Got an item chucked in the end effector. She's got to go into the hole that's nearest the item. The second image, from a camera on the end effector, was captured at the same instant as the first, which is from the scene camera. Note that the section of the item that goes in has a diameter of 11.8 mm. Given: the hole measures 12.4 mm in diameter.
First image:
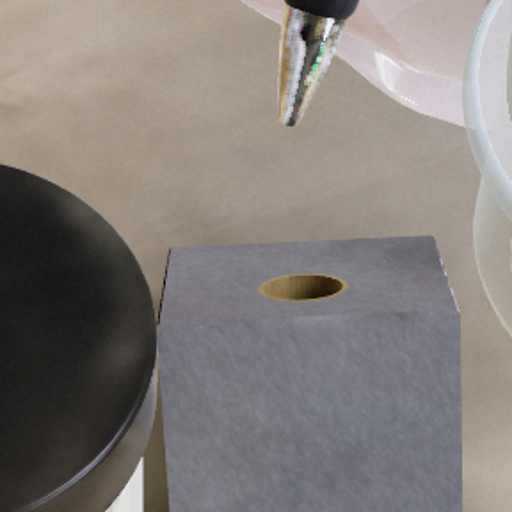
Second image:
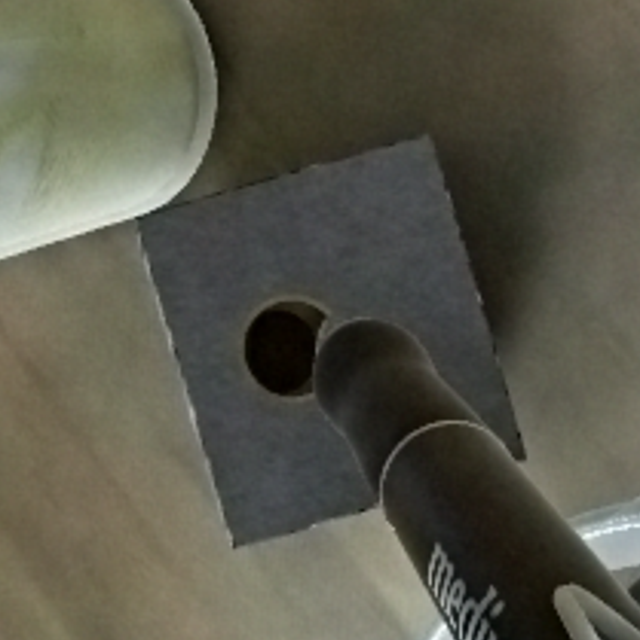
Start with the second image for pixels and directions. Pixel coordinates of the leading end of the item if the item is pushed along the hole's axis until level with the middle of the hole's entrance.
[311, 332]
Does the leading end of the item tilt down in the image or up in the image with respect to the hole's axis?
Up
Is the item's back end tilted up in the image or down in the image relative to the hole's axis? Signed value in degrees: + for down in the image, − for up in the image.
+16
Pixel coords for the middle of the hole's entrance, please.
[292, 348]
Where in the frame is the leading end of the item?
[334, 326]
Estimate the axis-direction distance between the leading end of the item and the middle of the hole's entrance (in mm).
25 mm
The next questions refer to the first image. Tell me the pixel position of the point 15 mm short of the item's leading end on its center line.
[311, 29]
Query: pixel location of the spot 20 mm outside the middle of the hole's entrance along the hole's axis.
[297, 162]
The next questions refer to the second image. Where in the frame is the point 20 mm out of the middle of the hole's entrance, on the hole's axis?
[307, 345]
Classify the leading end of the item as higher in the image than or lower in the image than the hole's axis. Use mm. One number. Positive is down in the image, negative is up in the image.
-2
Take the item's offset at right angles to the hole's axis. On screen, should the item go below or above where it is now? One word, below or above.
below
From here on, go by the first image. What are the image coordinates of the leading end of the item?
[287, 124]
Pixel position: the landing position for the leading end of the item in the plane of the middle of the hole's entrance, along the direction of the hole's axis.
[294, 281]
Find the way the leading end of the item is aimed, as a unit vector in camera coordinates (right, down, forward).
[-0.25, 0.91, 0.33]
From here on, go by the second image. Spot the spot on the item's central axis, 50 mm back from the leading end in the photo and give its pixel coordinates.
[441, 477]
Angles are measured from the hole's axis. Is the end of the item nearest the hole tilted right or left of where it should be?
left
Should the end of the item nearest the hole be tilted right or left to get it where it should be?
right
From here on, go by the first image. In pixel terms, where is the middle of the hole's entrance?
[303, 287]
